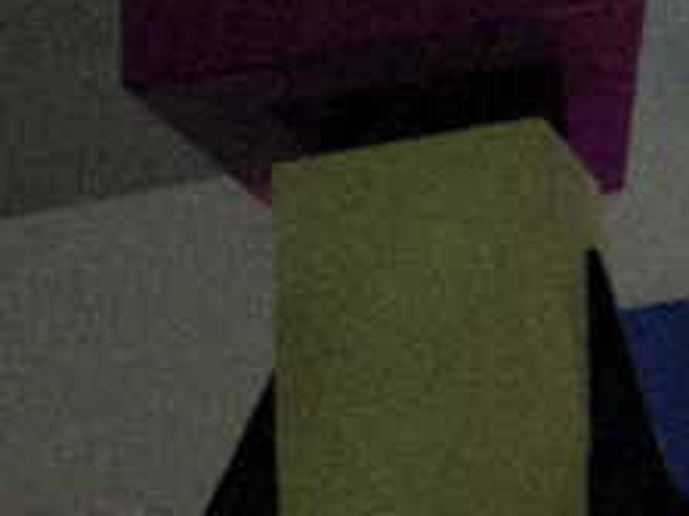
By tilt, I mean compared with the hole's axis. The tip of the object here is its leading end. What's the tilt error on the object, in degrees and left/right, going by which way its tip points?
3° right
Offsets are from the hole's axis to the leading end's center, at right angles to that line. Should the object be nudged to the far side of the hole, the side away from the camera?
No
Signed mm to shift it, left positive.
0.8 mm
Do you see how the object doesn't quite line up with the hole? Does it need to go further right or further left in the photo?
It needs to go further left.
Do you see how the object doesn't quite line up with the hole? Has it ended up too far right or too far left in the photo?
It's ended up too far right.
